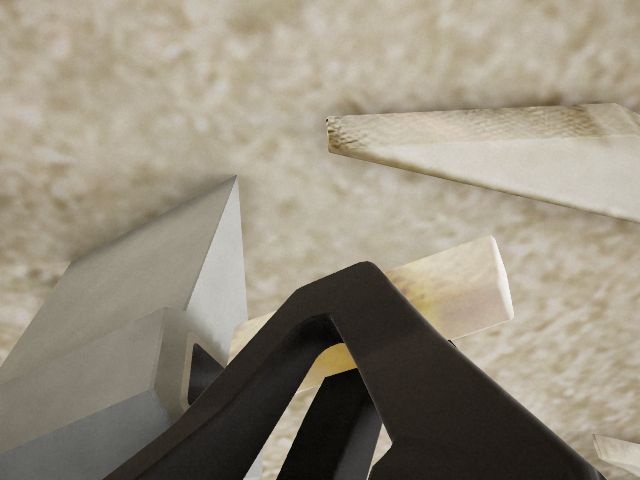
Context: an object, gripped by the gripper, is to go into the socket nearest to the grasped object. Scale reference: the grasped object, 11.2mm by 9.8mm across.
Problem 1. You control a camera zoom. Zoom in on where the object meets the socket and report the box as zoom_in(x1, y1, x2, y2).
zoom_in(130, 120, 490, 480)
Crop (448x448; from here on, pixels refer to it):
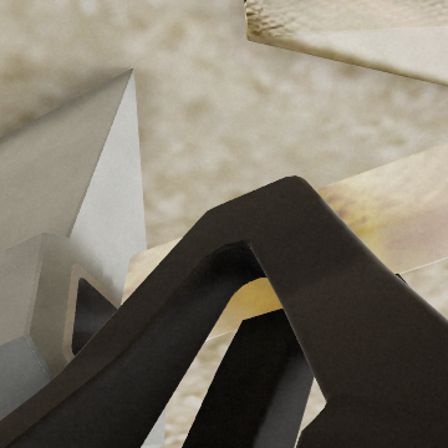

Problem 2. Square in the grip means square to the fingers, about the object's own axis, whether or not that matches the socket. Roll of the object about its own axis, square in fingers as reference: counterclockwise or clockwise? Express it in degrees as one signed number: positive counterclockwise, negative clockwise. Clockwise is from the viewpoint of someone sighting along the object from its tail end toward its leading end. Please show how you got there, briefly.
Across its leading end, its midline runs from (119, 282) to (166, 328)
Square in the fingers, that would run from (120, 277) to (165, 333)
So it's rolled about 9° counterclockwise
Final answer: 9

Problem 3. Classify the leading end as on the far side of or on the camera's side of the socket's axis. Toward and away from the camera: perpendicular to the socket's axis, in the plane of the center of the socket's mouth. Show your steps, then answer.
Leading end at (143, 306), socket at (106, 339)
Gap along the axis ≈ 5.2 mm
Pushed straight in, it lands at (112, 319)
Its miss has a component of 12.8 px away from the camera
Scale that way ≈ 3.76 px/mm
Offset = 12.8 / 3.76 = 3.4 mm
Final answer: Far side

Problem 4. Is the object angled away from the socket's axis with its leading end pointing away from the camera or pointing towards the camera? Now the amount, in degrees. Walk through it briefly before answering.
If it were straight, the object would be seen about 62° from end-on
It's seen about 57° from end-on
Its tail end leans 62 - 57 = 5° towards the camera, so its leading end points away from the camera
Final answer: 5 degrees away

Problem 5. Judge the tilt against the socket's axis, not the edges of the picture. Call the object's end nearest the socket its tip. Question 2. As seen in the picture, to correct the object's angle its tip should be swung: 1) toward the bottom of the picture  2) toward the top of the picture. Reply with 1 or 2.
1

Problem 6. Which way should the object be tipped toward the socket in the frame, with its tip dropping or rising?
dropping

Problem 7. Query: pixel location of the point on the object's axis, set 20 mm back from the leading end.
(269, 262)

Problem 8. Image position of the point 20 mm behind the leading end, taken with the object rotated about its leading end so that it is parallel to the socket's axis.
(270, 252)

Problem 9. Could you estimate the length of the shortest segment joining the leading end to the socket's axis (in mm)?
4.1
